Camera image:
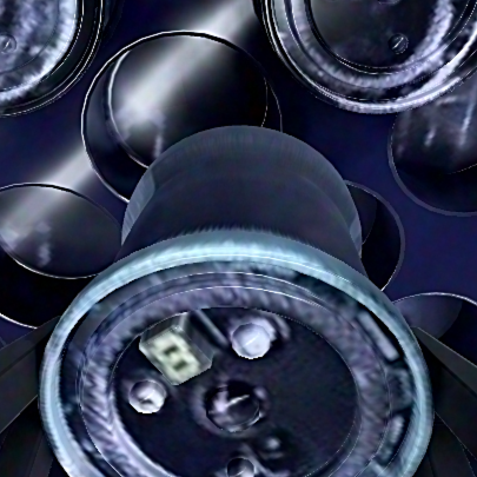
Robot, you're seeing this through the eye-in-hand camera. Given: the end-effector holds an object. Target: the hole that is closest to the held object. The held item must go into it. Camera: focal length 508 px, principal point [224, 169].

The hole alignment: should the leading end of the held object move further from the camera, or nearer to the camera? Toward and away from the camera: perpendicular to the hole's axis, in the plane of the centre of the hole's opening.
Nearer

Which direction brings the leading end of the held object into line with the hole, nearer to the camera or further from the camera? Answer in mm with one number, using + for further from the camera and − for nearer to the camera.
-16

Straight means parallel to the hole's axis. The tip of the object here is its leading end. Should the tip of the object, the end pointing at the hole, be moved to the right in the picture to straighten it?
No

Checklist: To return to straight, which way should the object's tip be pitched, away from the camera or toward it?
The tip should be pitched 5° toward the camera.

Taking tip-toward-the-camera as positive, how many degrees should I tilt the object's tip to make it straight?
5 degrees
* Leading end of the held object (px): [241, 232]
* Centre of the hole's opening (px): [183, 133]
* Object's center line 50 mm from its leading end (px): [235, 339]
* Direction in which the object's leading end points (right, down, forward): [0.05, -0.36, 0.93]
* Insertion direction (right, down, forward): [-0.03, -0.44, 0.90]
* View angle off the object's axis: 28 degrees
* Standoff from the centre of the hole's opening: 43 mm
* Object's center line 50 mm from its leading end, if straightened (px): [255, 354]
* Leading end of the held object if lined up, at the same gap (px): [178, 188]
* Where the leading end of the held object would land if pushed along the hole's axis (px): [234, 170]
